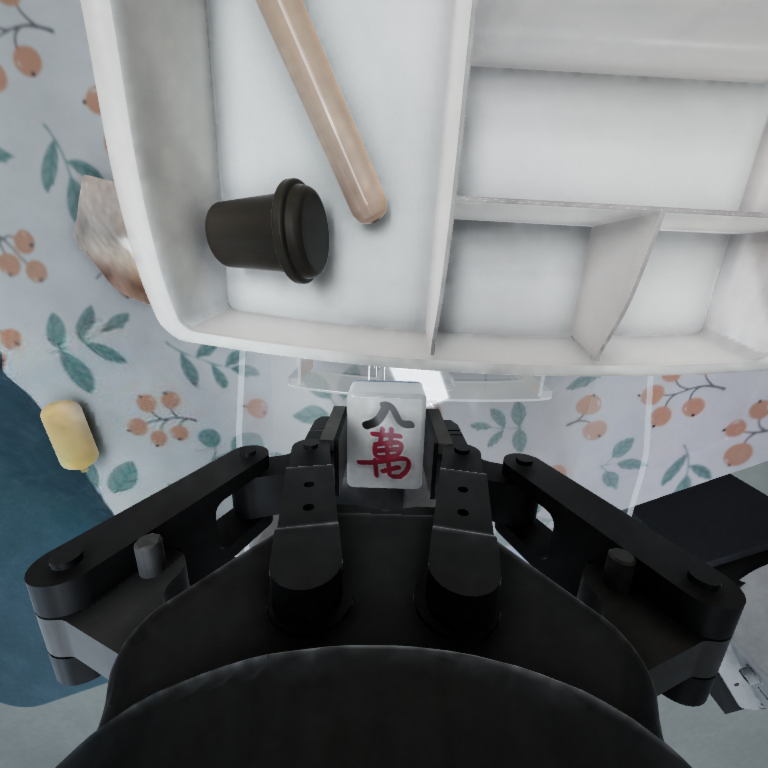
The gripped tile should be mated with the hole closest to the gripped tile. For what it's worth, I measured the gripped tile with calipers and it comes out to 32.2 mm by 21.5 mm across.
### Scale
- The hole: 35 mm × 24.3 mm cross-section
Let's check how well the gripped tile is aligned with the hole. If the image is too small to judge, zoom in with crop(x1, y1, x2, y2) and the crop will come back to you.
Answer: crop(260, 330, 470, 540)
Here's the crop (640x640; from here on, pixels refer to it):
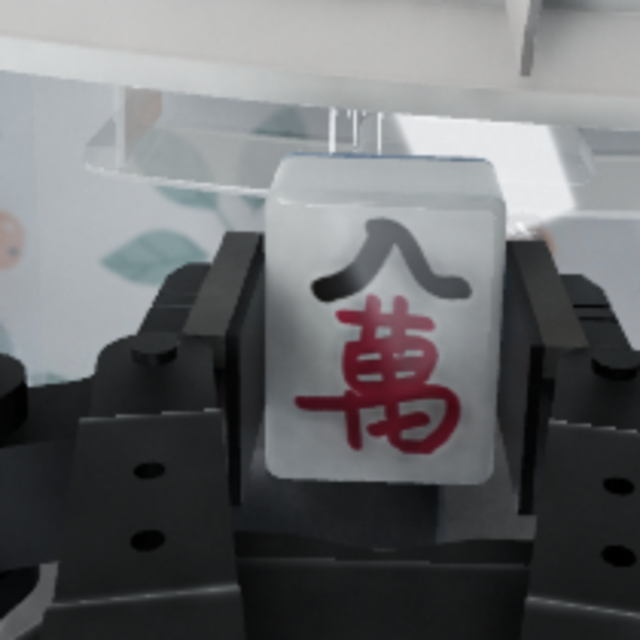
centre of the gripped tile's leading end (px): [379, 446]
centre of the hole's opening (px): [329, 495]
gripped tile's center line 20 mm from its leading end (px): [383, 324]
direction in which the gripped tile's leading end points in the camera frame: [-0.02, 0.96, 0.27]
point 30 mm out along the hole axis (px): [333, 314]
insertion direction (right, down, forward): [-0.04, 0.95, 0.30]
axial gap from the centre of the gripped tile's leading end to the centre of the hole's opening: 7.6 mm
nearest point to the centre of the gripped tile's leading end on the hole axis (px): [330, 451]
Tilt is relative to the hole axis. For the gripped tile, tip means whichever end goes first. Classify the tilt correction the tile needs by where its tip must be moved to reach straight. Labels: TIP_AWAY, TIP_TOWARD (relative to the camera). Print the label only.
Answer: TIP_AWAY
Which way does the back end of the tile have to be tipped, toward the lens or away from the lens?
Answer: Toward the lens
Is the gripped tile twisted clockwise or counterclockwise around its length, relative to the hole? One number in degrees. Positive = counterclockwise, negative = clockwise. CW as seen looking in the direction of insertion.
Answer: -0.8
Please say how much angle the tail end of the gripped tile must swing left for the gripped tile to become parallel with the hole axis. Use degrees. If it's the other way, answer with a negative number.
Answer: -0.6
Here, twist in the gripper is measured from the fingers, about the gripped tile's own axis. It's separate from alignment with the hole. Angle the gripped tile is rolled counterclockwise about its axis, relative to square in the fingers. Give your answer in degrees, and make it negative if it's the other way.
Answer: -0.4
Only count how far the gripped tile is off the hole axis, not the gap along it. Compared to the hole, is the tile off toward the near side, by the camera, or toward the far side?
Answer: Toward the far side, 1.7 mm.
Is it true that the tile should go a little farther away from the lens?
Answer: No
